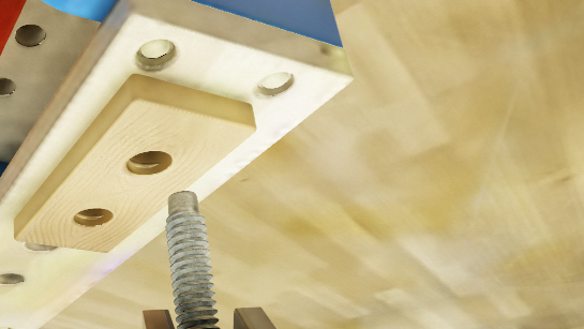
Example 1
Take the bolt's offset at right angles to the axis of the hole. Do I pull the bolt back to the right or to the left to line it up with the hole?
left
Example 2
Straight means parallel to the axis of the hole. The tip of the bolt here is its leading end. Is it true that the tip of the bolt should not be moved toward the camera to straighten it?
Yes
